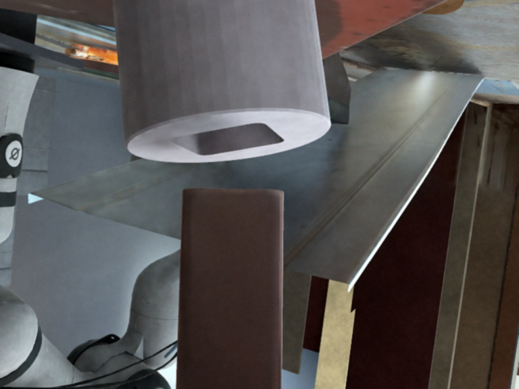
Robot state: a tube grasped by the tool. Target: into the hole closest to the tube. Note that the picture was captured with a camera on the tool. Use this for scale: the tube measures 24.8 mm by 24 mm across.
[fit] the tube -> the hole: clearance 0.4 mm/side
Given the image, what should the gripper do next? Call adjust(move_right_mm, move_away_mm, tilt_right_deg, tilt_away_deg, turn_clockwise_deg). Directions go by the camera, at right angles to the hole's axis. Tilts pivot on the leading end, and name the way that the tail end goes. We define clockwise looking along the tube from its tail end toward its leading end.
adjust(0.2, 1.6, 7, 1, -15)
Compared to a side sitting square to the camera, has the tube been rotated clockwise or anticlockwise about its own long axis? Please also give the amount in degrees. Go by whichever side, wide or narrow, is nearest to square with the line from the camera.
2.8° anticlockwise
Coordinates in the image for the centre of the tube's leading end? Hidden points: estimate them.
(234, 196)
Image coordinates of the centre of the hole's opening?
(229, 140)
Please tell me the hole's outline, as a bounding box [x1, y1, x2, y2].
[165, 121, 286, 156]
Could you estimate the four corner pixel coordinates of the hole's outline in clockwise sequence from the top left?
(165, 139), (262, 121), (286, 141), (202, 156)
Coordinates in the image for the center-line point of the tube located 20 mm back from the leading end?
(233, 276)
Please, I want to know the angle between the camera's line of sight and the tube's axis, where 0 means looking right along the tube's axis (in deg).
81.5
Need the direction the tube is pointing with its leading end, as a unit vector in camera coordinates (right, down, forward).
[0.01, -0.99, 0.15]
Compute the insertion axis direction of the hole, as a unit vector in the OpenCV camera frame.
[-0.11, -0.98, 0.14]
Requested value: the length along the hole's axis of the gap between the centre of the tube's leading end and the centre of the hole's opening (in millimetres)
14.9
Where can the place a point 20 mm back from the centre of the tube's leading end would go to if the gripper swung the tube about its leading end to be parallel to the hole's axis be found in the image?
(243, 275)
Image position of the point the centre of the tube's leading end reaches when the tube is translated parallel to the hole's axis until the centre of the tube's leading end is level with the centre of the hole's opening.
(228, 139)
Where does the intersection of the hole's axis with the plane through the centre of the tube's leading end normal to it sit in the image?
(235, 197)
